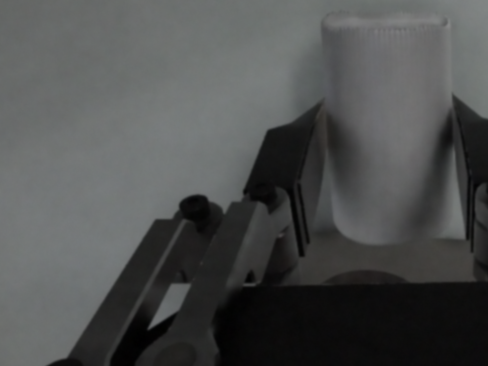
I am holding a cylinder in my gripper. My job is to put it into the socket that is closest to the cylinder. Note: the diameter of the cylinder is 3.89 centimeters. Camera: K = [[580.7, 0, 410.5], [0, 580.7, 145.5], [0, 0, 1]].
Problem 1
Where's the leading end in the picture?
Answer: [393, 219]
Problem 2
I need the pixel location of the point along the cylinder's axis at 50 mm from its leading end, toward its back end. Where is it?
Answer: [386, 63]
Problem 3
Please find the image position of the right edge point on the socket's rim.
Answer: [427, 307]
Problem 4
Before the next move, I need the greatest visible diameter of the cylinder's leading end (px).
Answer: 117 px
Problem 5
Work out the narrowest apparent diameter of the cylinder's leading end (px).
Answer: 55 px
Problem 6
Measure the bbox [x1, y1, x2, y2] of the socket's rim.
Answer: [309, 270, 426, 344]
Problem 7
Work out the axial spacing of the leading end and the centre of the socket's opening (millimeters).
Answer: 30.8 mm
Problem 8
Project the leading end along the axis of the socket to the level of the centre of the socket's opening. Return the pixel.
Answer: [387, 300]
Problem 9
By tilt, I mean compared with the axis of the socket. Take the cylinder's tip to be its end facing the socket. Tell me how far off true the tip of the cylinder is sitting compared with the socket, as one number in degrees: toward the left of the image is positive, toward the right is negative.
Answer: -6°
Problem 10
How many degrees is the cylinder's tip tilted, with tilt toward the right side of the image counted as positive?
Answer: 6°
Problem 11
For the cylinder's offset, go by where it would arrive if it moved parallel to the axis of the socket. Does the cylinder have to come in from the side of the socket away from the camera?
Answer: Yes
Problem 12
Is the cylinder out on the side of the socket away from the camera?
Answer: Yes
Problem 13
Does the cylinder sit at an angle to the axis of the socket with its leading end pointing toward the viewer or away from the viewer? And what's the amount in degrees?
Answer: Toward, 1°
